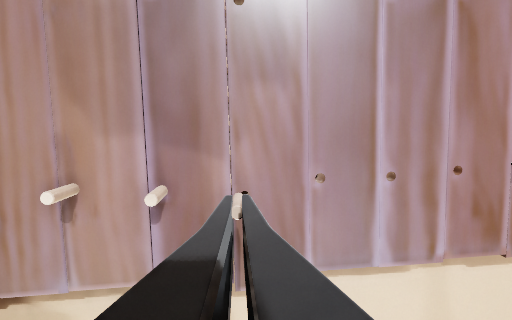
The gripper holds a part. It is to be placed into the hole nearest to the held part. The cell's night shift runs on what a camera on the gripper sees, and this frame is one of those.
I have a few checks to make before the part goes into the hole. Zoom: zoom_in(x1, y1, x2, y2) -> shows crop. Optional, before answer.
zoom_in(200, 150, 300, 250)
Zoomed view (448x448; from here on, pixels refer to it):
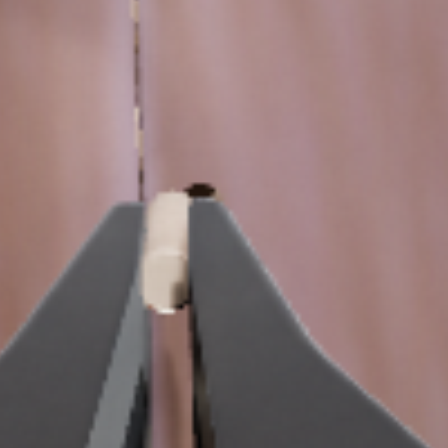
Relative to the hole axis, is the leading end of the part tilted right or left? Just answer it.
Right
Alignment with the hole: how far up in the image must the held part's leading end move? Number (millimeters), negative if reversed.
-0.5
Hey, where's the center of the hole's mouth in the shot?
[200, 207]
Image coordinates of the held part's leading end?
[172, 215]
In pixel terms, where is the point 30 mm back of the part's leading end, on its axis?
[165, 281]
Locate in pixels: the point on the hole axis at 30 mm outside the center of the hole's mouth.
[222, 282]
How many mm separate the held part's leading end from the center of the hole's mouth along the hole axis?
Hard to tell from nearly end-on: roughly 0 to 8 mm. A look from the side would help.
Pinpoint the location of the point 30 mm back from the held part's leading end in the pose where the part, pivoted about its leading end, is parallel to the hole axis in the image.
[187, 297]
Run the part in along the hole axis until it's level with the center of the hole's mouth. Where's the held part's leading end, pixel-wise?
[170, 203]
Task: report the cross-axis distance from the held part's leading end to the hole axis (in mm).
3.5 mm
